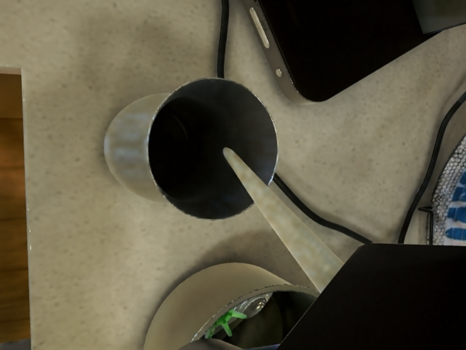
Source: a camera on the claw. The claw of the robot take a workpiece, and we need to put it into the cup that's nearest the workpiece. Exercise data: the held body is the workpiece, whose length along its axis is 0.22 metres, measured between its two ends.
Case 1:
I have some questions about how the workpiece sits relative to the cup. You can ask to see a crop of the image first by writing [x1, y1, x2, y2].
[30, 10, 320, 300]
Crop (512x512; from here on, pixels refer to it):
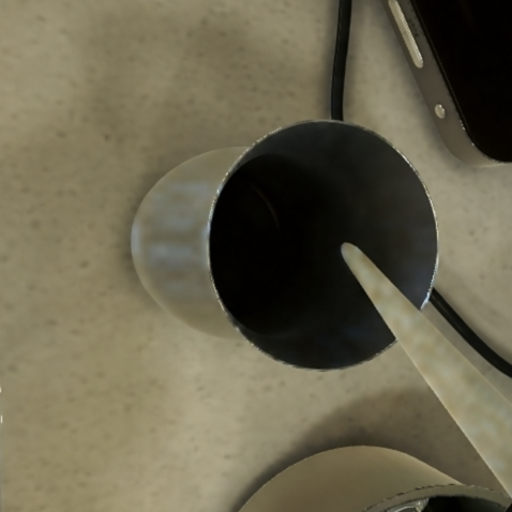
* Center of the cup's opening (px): [330, 246]
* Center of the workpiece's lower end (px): [345, 246]
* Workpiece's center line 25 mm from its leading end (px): [355, 258]
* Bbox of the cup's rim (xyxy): [209, 122, 437, 367]
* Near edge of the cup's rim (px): [208, 243]
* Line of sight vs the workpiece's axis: 10°
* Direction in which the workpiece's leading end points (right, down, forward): [-0.13, -0.19, 0.97]

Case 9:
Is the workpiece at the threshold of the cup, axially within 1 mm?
No
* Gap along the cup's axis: 12.2 mm
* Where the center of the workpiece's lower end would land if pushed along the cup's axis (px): [330, 246]

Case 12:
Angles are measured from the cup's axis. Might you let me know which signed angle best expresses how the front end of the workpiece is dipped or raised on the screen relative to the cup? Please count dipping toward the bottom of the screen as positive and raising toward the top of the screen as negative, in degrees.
-8°

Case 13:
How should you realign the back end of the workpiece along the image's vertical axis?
Tilt it up

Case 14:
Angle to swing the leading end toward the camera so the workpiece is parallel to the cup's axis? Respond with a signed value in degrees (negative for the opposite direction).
17

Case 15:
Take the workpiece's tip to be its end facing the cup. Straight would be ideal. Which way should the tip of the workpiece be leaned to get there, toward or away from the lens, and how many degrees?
Toward the lens, 17°
